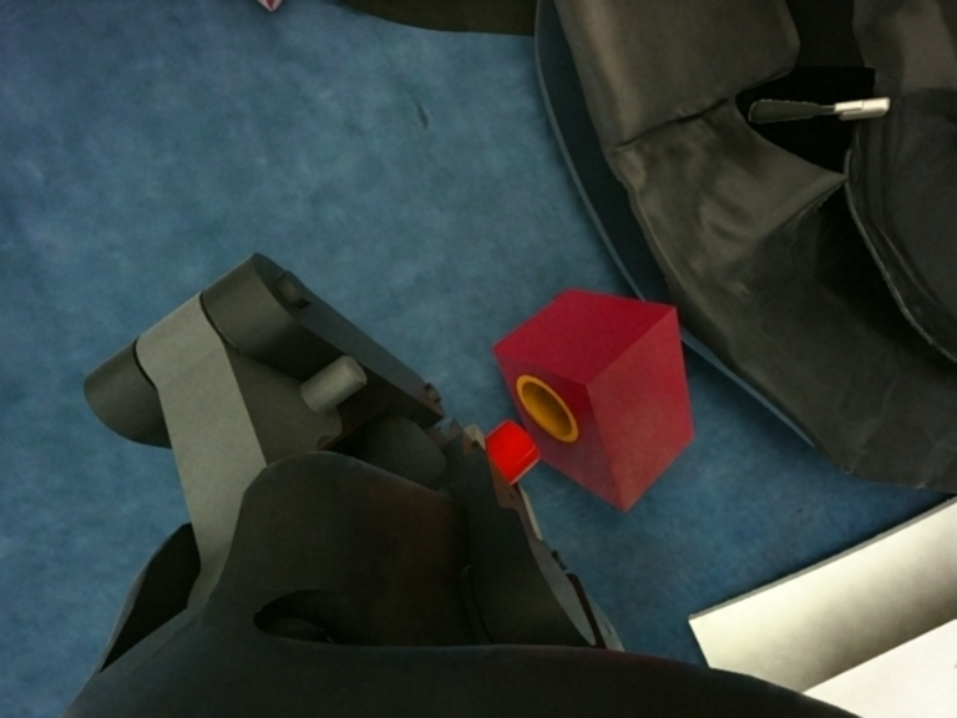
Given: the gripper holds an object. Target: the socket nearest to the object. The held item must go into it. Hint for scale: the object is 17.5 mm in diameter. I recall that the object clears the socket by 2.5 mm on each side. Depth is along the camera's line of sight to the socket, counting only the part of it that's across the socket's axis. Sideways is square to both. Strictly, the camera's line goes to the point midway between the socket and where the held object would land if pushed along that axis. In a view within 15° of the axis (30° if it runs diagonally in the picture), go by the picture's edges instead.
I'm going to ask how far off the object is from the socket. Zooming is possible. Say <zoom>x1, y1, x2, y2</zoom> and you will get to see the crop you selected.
<zoom>460, 360, 590, 490</zoom>
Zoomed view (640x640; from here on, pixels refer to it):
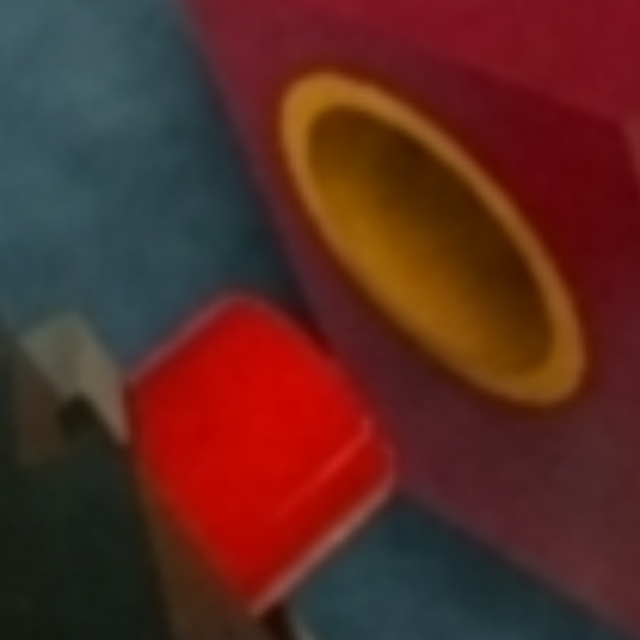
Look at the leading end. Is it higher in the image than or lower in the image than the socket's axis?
lower
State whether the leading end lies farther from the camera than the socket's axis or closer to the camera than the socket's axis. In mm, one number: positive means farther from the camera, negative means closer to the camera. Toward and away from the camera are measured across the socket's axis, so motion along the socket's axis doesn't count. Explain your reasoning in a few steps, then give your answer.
Leading end at (308, 391), socket at (424, 241)
Gap along the axis ≈ 9.7 mm
Pushed straight in, it lands at (404, 306)
Its miss has a component of 58.9 px farther from the camera
Scale that way ≈ 5.63 px/mm
Offset = 58.9 / 5.63 = 10.5 mm
Answer: 10.5
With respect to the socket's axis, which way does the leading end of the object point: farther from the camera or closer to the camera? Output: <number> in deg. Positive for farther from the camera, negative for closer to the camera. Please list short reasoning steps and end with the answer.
Leading end at (308, 391)
10 mm back along its center line: (203, 483)
If it were straight, that would be at (204, 483)
The difference has a component of 0.8 px farther from the camera
At about 3.9 px/mm, that's 0.8 / 3.9 = 0.2 mm
Its tail end leans asin(0.2 / 10) = 1° that way, so its leading end points closer to the camera
Answer: -1
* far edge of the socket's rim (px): (378, 284)
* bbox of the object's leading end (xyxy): [222, 292, 397, 490]
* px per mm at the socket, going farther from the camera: 6.0
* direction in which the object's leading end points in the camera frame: [0.75, -0.57, 0.34]
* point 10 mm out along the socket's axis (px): (319, 332)
